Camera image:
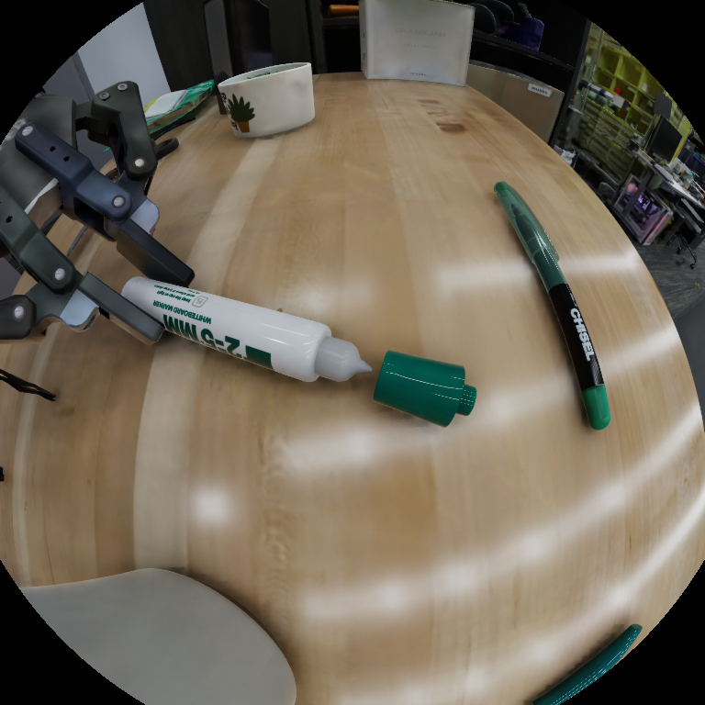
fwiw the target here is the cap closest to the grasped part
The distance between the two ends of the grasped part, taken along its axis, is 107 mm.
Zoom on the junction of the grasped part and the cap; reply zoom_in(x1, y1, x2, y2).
zoom_in(230, 290, 400, 460)
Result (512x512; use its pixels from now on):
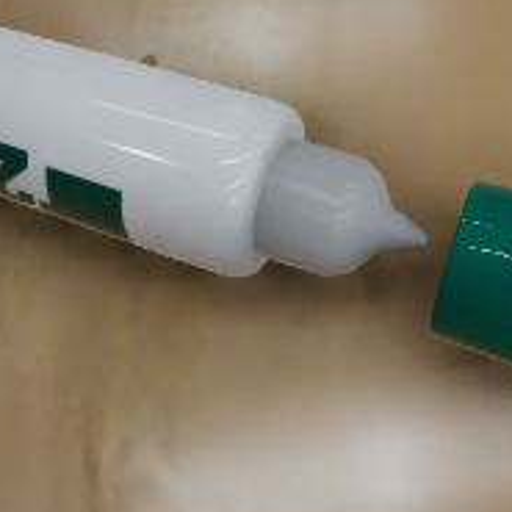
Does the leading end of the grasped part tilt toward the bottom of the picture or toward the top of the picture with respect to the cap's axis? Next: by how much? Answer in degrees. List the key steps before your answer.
Leading end at (426, 241)
30 mm back along its center line: (141, 154)
If it were straight, that would be at (141, 155)
The difference has a component of 0.3 px toward the top of the picture
At about 9.89 px/mm, that's 0.3 / 9.89 = 0.0 mm
Its rear end leans asin(0.0 / 30) = 0° that way
Answer: 0°
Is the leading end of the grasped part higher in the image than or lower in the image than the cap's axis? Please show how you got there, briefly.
Leading end at (426, 241), cap at (452, 256)
Gap along the axis ≈ 2.7 mm
Pushed straight in, it lands at (454, 249)
Its miss has a component of 7.0 px toward the top of the picture
Scale that way ≈ 10.76 px/mm
Offset = 7.0 / 10.76 = 0.7 mm
Answer: higher
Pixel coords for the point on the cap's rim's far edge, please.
(456, 257)
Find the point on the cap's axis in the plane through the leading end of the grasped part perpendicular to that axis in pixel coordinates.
(425, 248)
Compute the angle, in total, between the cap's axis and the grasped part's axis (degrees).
0
